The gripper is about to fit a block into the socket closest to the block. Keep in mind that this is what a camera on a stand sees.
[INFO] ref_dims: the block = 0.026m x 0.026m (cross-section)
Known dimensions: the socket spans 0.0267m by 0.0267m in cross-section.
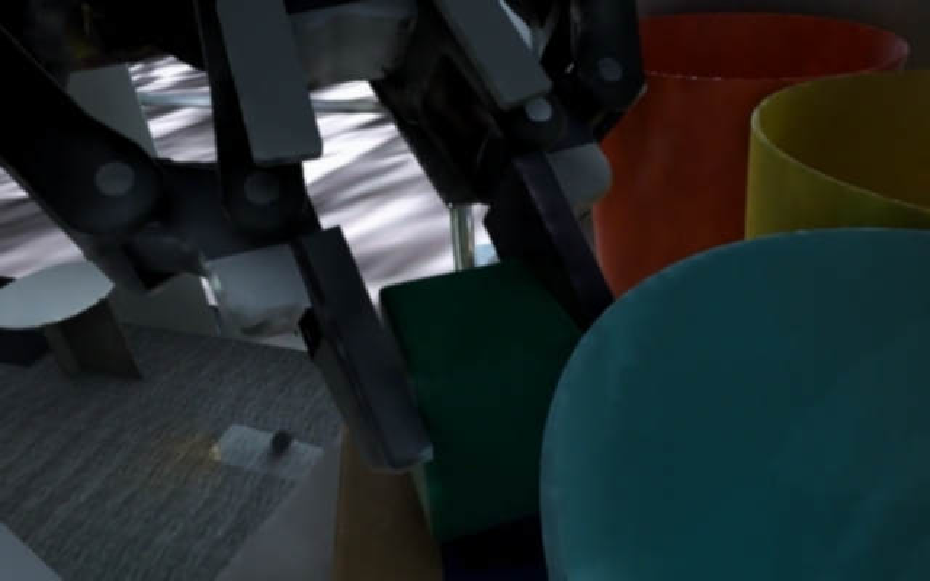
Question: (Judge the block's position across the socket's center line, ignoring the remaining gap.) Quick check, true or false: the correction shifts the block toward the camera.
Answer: True
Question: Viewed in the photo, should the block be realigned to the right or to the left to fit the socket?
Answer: Right
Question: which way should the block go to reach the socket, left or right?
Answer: right
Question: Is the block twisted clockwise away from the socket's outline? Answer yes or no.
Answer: No
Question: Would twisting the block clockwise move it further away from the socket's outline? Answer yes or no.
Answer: No
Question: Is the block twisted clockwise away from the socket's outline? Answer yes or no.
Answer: No
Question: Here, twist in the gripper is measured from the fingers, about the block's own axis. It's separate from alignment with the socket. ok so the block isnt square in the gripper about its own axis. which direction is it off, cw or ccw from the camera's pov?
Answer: cw
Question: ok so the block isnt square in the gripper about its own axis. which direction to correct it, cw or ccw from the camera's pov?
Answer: ccw
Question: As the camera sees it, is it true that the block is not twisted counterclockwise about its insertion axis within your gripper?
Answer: Yes
